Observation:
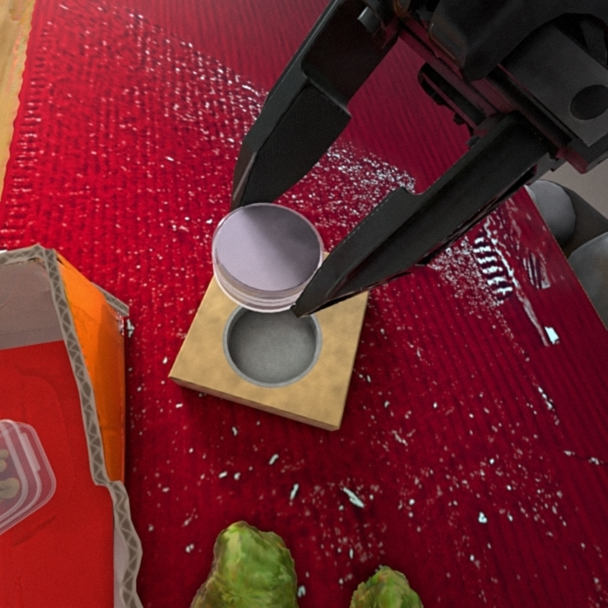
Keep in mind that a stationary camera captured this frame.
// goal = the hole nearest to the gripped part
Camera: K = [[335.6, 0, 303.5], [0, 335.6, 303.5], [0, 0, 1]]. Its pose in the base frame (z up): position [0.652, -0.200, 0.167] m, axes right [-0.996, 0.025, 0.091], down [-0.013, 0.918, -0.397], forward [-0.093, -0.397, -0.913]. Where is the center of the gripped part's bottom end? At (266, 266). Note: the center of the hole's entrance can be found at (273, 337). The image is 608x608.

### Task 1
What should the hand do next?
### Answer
Swing the gripped part's top 6° left and 2° toward the camera, pivoting on its lower end. Shift the gripped part 2.6 mm right and 16.0 mm toward the camera. Then push it straight in.

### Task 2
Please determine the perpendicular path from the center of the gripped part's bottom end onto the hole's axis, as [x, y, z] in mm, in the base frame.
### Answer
[-2.9, 16.0, 0.0]

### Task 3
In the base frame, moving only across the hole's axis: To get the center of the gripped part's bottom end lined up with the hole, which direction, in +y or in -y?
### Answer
+y

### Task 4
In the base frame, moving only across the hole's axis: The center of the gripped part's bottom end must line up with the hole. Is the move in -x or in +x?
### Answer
-x

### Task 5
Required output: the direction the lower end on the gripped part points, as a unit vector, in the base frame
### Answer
[0.10, 0.04, -0.99]

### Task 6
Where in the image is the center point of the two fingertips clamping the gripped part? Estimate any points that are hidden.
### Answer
(266, 264)

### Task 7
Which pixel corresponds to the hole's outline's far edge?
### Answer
(272, 296)

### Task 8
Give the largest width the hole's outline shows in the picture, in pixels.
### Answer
91 px

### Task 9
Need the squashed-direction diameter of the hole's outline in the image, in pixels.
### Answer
87 px

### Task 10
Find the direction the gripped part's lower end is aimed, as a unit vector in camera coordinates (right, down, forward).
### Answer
[-0.19, 0.43, 0.88]

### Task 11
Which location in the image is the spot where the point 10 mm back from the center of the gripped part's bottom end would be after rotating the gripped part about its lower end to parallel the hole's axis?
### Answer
(266, 252)

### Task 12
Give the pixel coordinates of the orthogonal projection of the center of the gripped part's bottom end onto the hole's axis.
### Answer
(273, 306)

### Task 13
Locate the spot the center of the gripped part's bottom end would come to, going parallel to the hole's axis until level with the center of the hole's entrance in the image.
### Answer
(267, 304)
